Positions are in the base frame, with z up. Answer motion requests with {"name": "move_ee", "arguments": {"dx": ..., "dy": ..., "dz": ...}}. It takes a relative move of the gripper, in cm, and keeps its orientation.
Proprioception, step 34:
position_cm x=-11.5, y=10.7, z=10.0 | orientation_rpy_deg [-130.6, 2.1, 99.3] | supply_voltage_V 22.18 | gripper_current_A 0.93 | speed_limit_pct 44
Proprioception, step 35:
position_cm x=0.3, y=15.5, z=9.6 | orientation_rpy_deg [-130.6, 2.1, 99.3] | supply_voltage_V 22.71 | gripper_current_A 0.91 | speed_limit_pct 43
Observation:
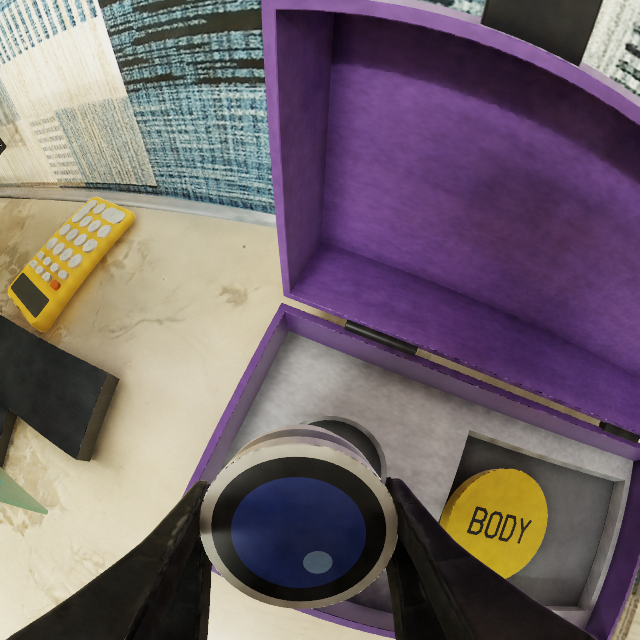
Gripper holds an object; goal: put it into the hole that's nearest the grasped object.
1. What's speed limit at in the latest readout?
43%
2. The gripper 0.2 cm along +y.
{"name": "move_ee", "arguments": {"dx": 0.0, "dy": 0.2, "dz": 0.0}}
